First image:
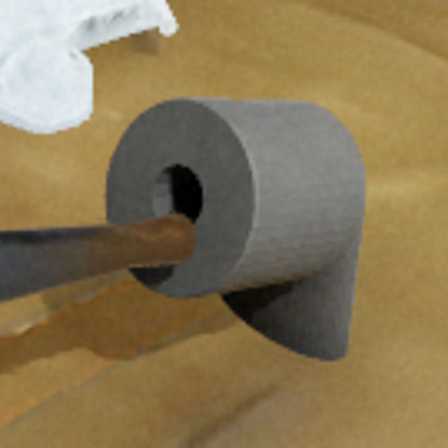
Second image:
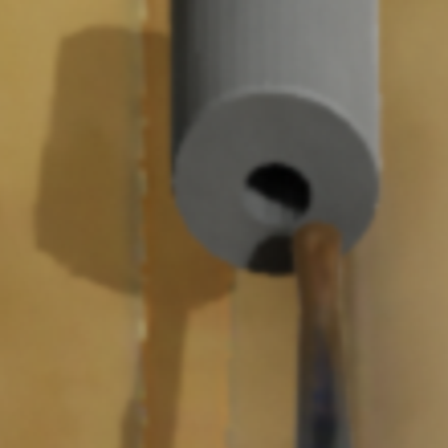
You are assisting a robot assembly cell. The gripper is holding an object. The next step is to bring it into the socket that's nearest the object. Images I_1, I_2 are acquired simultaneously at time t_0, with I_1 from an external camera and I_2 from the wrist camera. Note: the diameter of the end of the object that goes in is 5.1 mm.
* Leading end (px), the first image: (176, 238)
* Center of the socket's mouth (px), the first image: (177, 198)
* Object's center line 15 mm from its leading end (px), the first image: (62, 255)
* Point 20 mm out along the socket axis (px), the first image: (25, 209)
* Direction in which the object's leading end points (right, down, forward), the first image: [0.47, 0.04, 0.88]
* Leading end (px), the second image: (316, 242)
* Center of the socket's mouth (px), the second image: (276, 195)
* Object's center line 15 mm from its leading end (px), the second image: (318, 387)
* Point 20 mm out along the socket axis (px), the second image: (278, 392)
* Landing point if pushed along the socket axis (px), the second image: (316, 215)
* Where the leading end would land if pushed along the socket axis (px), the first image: (195, 235)

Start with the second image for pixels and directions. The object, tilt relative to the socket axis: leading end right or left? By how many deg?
Left, 0.1°

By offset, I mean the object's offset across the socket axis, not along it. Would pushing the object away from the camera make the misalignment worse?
Yes

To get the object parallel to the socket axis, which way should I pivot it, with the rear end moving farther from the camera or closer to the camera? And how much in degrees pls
Closer, 1.3°

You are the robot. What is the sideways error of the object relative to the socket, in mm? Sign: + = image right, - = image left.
+4 mm

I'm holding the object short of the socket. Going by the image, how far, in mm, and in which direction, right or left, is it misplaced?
4 mm, right
